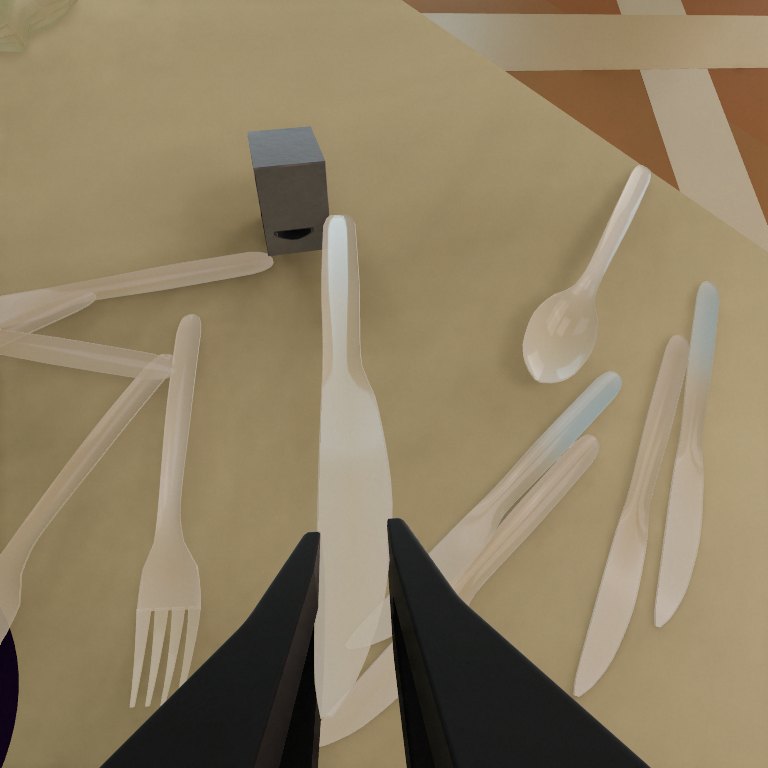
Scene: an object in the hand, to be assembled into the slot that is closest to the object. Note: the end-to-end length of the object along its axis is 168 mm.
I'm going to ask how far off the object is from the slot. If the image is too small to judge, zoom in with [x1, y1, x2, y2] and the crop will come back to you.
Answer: [220, 110, 440, 330]
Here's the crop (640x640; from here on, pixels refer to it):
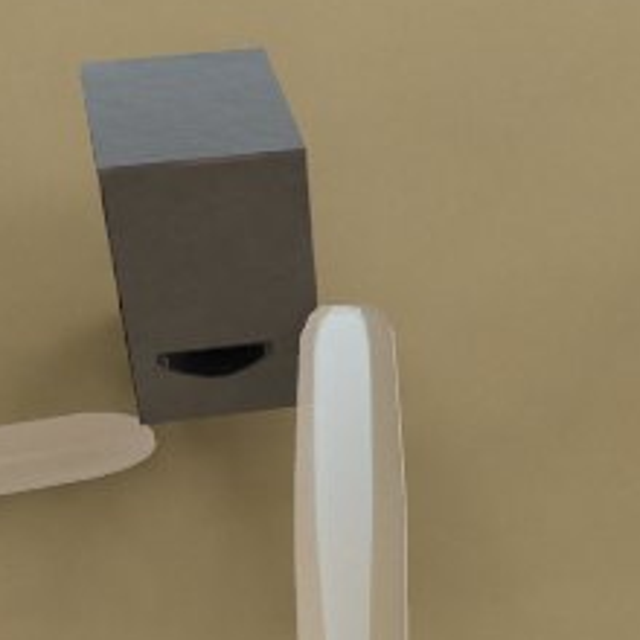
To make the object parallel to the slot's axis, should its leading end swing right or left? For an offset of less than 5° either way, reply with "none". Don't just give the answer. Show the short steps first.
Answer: Leading end at (346,306)
50 mm back along its center line: (354,524)
If it were straight, that would be at (430,517)
The difference has a component of 74.1 px left
At about 9.26 px/mm, that's 74.1 / 9.26 = 8.0 mm
Its back end leans asin(8.0 / 50) = 9° that way, so its leading end points right
Answer: left
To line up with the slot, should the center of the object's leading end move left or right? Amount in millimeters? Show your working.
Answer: Leading end at (346,306), slot at (216,362)
Gap along the axis ≈ 1.1 mm
Pushed straight in, it lands at (345,302)
Its miss has a component of 140.7 px right
Scale that way ≈ 7.62 px/mm
Offset = 140.7 / 7.62 = 18.5 mm
Answer: 18.5 mm left
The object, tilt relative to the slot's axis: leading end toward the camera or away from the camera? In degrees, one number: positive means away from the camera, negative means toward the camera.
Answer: 2
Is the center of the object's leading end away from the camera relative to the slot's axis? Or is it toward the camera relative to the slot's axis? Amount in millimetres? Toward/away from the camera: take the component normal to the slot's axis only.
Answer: 2.6 mm toward
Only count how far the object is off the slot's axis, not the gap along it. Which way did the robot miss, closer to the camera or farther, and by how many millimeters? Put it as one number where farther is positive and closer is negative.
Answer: -2.6 mm
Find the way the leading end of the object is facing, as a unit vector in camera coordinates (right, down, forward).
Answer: [-0.08, -0.69, 0.72]
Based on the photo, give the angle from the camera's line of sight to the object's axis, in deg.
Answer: 27
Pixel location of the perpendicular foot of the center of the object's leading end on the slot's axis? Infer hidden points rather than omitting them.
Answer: (217,366)
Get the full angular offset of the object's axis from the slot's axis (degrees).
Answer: 9
